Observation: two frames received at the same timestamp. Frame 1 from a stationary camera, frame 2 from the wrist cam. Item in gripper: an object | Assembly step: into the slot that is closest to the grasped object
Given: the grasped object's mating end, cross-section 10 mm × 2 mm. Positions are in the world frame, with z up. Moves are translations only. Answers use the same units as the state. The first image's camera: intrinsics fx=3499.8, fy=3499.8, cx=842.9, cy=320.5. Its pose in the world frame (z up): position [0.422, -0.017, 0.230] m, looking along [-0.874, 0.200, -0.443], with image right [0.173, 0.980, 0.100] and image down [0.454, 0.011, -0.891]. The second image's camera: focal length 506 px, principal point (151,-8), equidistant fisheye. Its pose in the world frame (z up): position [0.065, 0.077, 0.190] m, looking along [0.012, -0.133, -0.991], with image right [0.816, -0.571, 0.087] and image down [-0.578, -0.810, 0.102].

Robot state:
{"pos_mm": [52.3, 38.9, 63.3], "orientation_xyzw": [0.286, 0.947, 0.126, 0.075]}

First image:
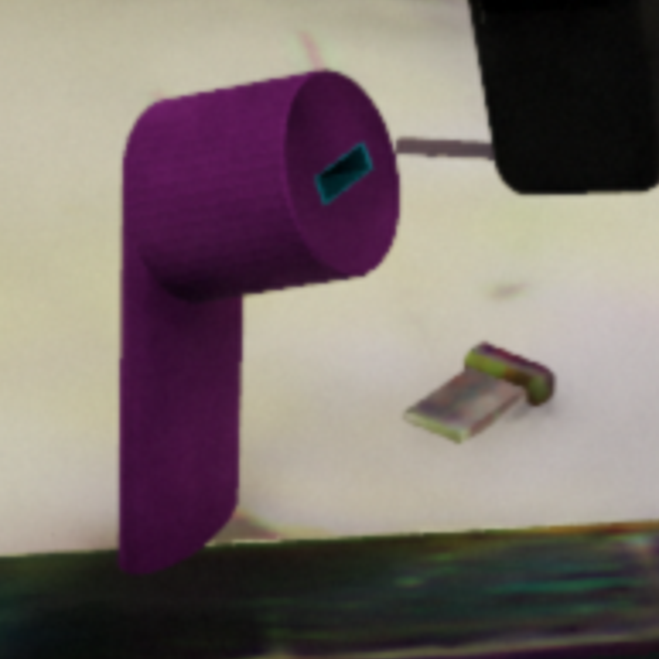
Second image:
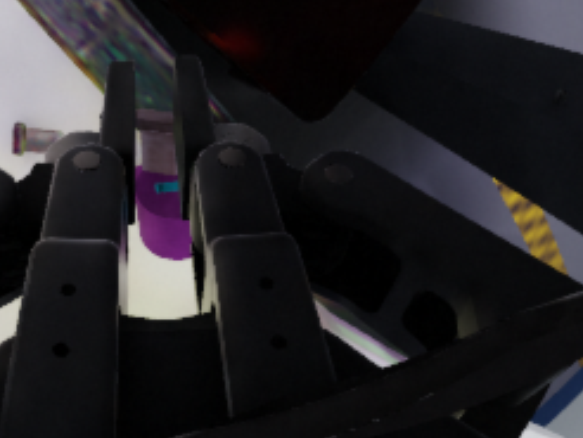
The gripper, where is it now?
[52.3, 38.9, 63.3]
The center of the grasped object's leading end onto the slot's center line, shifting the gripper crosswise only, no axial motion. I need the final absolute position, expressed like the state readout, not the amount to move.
[56.6, 36.5, 63.1]
